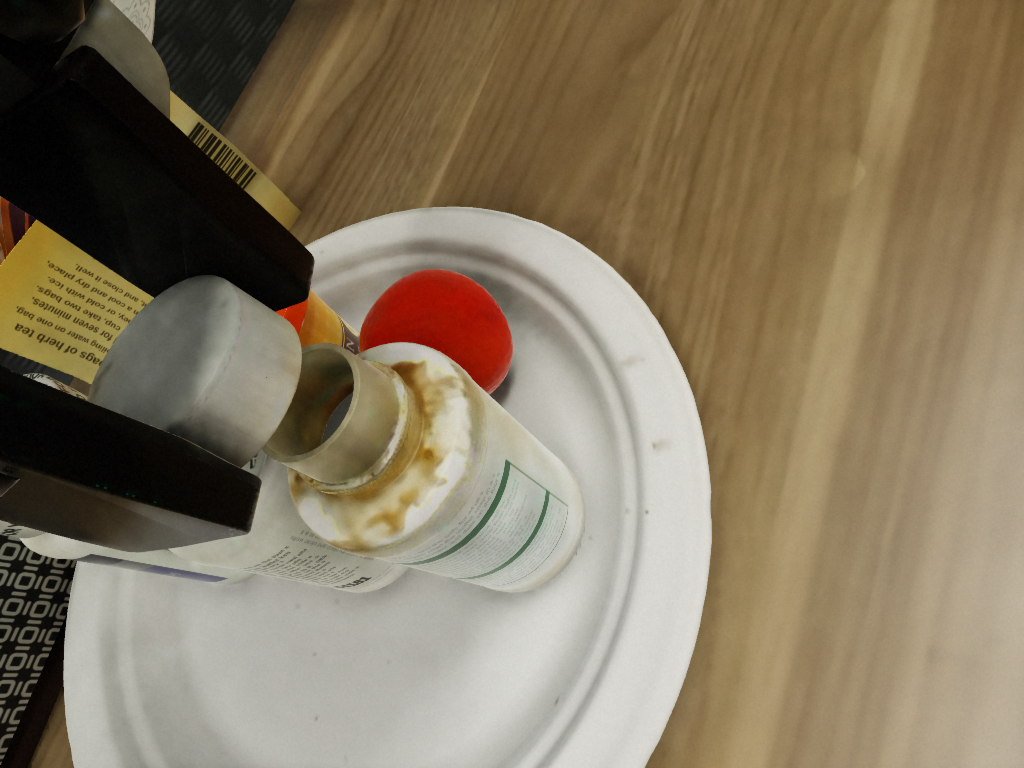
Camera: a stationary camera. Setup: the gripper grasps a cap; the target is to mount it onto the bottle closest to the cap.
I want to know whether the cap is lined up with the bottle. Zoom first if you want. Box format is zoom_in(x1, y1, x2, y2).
zoom_in(40, 310, 360, 630)
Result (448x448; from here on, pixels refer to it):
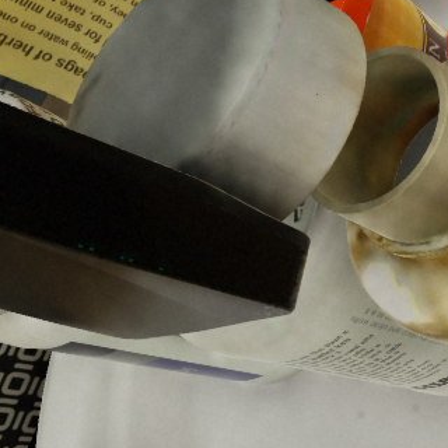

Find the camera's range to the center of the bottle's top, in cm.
10.7 cm

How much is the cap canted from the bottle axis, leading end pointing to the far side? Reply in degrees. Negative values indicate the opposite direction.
-5

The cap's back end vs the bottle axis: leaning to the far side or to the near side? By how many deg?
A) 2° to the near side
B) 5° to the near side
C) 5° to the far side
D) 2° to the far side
C

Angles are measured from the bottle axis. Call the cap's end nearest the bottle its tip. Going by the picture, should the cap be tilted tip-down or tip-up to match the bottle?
tip-up

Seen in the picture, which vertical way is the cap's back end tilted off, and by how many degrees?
Up, 2°

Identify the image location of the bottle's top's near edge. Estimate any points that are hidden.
x=431, y=156

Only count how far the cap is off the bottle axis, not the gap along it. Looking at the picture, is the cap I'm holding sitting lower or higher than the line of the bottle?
lower

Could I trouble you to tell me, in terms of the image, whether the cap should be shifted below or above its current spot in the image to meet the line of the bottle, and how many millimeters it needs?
Above, 5 mm

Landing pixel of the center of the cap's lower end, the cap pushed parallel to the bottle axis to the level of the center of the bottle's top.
x=364, y=172

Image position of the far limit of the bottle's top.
x=316, y=98

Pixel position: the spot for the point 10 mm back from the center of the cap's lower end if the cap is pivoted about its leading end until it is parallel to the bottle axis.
x=178, y=81

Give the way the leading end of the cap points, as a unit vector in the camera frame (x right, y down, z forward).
[0.44, 0.45, 0.78]

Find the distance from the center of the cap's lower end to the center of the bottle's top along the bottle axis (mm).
15 mm

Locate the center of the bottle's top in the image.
x=370, y=125

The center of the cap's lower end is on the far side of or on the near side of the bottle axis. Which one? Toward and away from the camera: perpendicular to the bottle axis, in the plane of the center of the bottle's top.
Near side

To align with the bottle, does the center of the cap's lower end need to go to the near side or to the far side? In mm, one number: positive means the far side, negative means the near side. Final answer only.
+3

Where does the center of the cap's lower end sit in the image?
x=263, y=123
